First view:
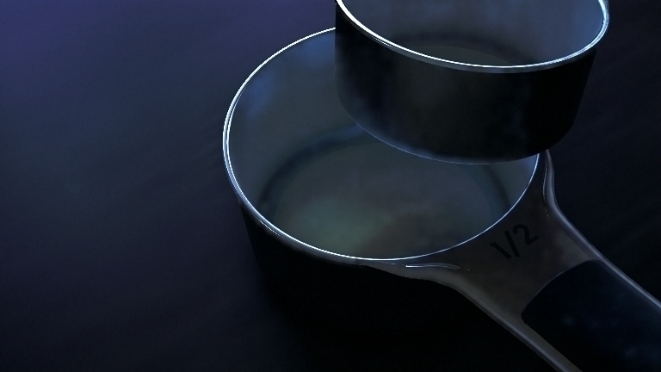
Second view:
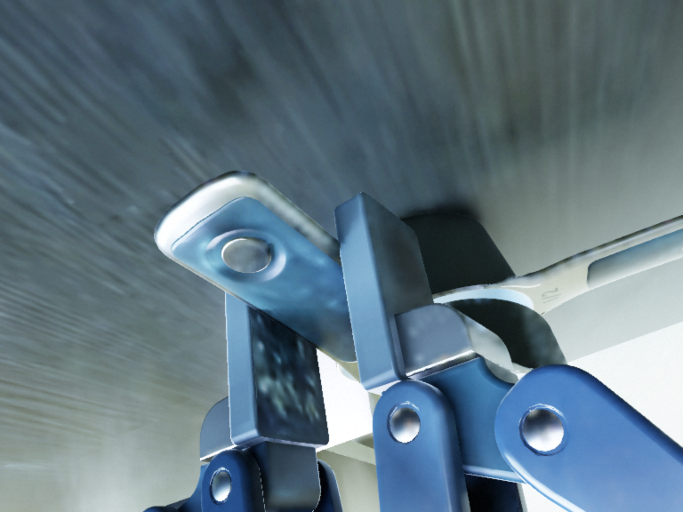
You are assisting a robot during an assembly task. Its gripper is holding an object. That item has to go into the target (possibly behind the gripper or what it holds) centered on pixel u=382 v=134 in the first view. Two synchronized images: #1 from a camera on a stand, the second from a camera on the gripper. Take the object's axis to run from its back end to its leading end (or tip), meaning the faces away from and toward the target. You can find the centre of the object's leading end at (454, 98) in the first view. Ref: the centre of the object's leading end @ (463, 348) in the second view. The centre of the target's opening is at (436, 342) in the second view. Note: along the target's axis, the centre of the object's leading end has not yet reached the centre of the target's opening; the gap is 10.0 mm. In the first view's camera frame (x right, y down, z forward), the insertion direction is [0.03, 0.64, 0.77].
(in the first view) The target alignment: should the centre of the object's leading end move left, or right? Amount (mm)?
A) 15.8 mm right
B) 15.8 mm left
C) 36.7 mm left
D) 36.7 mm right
B

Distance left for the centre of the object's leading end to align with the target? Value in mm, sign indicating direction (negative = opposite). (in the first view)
15.8

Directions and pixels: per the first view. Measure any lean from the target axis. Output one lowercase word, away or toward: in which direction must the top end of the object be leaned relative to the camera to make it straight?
toward

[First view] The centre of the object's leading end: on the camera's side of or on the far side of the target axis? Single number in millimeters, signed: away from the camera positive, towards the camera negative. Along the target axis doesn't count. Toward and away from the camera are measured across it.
2.1

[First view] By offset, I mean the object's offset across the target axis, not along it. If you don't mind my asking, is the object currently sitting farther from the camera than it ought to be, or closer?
farther
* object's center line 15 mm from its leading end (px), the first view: (463, 39)
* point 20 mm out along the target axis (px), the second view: (456, 396)
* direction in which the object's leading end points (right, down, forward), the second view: [-0.02, -0.72, 0.70]
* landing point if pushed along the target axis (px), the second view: (451, 320)
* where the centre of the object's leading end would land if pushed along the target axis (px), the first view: (452, 128)

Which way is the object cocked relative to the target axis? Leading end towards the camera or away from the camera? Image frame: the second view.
away

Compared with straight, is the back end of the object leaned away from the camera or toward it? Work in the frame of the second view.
Toward the camera
